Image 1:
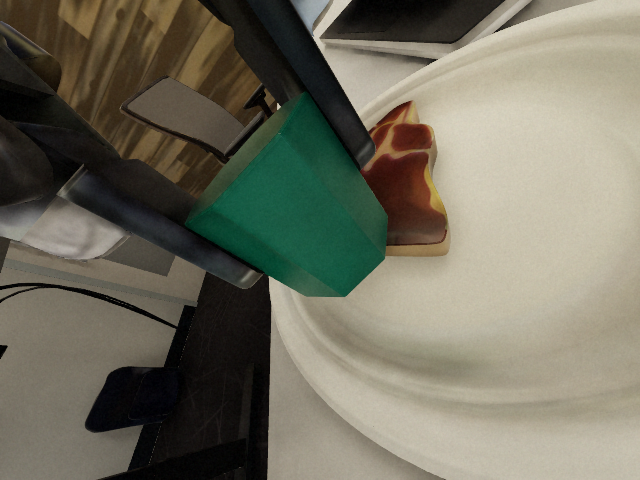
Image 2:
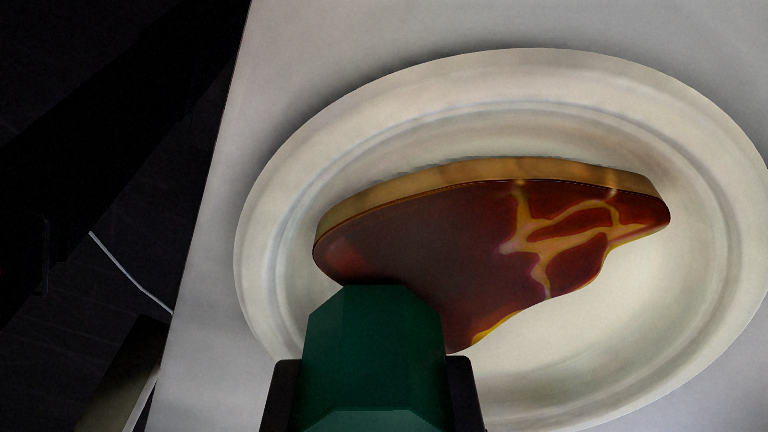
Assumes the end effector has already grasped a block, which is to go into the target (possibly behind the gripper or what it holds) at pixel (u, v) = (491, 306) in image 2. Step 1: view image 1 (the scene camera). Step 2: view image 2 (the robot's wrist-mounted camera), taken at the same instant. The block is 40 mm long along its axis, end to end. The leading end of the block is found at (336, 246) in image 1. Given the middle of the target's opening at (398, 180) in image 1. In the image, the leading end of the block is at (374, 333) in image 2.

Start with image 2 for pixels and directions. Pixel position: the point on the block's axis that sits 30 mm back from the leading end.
(373, 423)
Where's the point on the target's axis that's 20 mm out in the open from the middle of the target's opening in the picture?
(501, 363)
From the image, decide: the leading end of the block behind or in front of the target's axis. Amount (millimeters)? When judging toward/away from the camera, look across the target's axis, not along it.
behind, 2.8 mm
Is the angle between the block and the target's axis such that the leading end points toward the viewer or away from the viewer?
away
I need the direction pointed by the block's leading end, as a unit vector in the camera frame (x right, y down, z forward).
[-0.01, -0.53, 0.85]
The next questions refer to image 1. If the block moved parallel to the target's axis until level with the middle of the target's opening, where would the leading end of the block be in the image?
(345, 253)
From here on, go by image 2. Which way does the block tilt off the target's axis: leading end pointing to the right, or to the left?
left
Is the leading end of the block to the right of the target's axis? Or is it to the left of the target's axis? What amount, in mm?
left, 34.4 mm
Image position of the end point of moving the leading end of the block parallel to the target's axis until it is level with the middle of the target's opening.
(376, 315)
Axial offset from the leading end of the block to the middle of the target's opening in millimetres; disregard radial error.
6.7 mm
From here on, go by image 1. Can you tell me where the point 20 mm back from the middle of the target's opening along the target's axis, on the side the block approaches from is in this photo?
(377, 139)
